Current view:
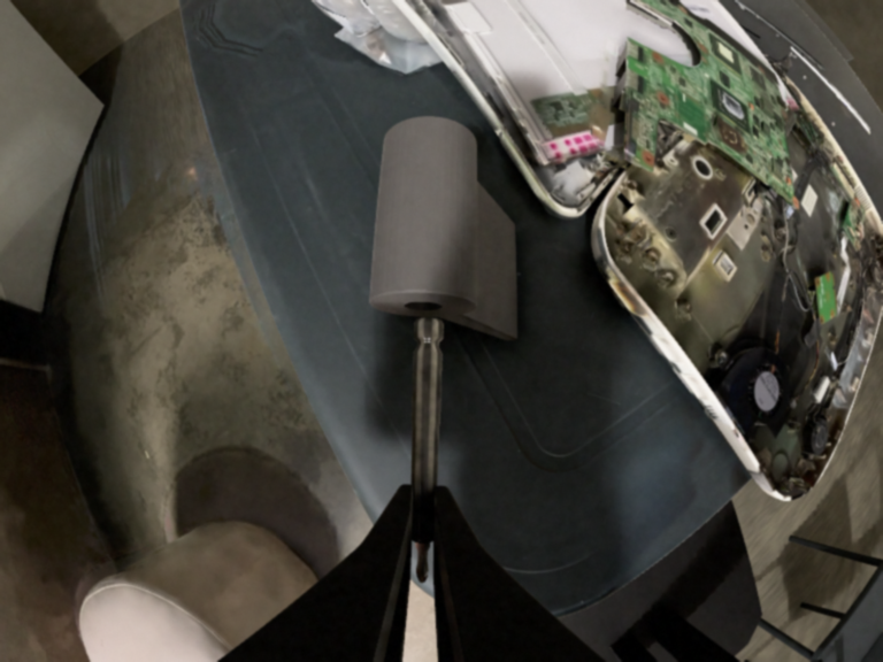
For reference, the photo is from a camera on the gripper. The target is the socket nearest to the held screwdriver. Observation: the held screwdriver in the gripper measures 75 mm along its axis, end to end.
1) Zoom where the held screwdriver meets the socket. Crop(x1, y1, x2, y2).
crop(330, 210, 510, 390)
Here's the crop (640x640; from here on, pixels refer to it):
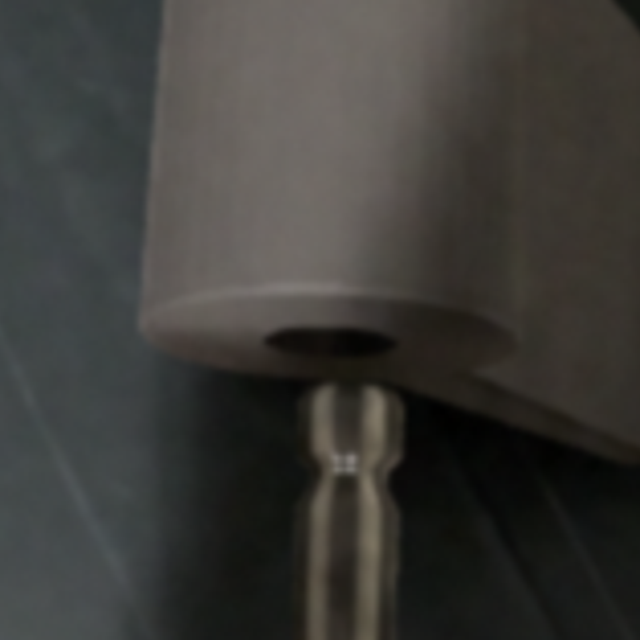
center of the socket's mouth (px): (330, 342)

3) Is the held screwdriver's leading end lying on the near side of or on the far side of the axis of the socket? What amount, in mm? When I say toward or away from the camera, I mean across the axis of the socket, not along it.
4.0 mm to the near side

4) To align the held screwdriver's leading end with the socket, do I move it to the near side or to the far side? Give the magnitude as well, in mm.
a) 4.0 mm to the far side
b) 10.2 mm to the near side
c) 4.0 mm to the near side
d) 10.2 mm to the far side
a
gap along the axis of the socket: 4.6 mm
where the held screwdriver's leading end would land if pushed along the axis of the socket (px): (352, 331)
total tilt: 2.6°
